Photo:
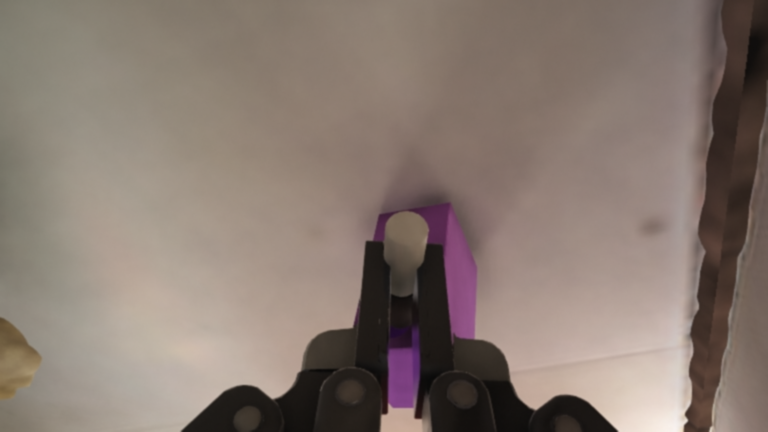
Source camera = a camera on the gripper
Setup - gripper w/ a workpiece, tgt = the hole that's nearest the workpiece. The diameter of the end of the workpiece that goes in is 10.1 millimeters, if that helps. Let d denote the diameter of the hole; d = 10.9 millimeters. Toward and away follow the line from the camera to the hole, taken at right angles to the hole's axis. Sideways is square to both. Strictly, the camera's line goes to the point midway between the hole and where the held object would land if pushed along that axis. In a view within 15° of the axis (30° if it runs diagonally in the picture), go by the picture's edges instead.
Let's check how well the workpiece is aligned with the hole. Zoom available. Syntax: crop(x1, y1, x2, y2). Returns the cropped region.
crop(300, 210, 450, 360)
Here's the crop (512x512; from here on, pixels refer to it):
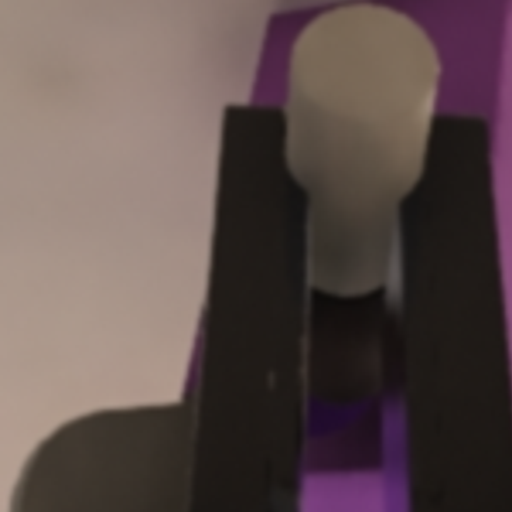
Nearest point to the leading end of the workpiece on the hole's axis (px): (308, 364)
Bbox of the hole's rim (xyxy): [265, 333, 379, 437]

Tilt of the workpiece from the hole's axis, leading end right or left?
Left

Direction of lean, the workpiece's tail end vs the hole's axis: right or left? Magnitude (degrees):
Right, 14 degrees
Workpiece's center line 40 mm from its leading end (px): (347, 98)
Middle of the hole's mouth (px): (322, 384)
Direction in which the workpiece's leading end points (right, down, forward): [0.02, 0.60, 0.80]
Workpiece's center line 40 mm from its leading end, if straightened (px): (150, 51)

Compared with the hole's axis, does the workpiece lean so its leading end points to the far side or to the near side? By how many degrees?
Far side, 19 degrees

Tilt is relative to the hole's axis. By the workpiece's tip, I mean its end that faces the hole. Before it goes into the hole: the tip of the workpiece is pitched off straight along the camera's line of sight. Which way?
Away from the lens
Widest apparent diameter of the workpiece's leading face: 113 px
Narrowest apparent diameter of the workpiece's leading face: 102 px
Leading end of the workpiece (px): (341, 356)

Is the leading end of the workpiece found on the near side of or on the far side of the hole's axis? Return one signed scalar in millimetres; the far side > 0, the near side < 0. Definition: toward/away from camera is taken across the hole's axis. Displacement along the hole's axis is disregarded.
-1.4

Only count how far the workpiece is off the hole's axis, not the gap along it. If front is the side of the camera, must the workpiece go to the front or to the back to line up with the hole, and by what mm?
To the back, 1.4 mm.
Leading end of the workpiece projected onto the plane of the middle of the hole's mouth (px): (354, 376)
